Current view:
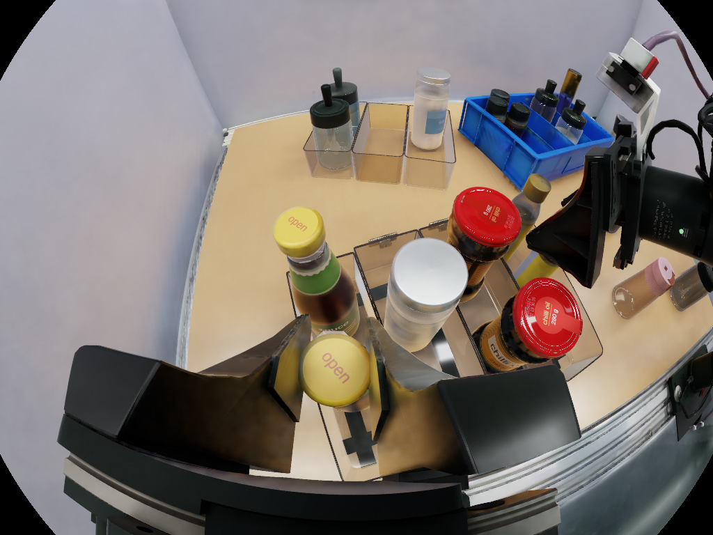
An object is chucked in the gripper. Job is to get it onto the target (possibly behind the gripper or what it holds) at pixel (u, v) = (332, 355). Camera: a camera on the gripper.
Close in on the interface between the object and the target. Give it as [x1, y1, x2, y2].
[270, 310, 420, 460]
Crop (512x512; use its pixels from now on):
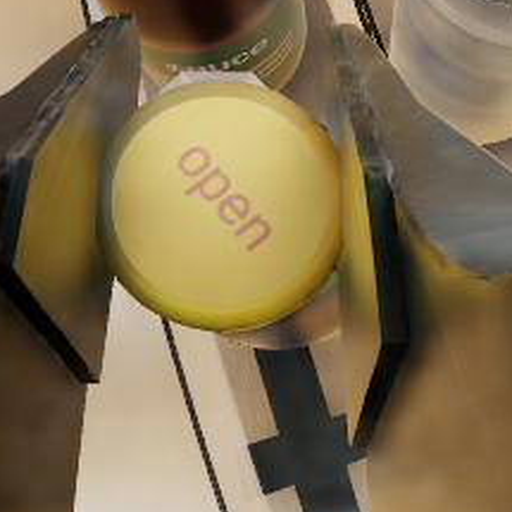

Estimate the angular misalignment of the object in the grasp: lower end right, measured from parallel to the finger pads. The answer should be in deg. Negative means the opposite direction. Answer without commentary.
0

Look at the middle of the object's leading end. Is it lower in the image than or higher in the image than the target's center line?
lower

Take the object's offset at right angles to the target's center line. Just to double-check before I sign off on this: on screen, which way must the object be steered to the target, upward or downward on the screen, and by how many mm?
Upward, 8.7 mm

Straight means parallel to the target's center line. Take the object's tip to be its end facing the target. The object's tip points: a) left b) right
a

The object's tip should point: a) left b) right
b

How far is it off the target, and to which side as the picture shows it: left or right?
1.9 mm to the right
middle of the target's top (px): x=213, y=156
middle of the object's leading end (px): x=223, y=214
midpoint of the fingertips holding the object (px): x=228, y=15
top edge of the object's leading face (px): x=226, y=100
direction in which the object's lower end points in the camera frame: [-0.03, 0.49, 0.87]

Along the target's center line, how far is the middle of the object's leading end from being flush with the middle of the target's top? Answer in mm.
Hard to tell from nearly end-on: probably 0 to 7 mm. A side view would help.
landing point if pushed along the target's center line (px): x=226, y=216
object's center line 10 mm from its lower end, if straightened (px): x=213, y=204
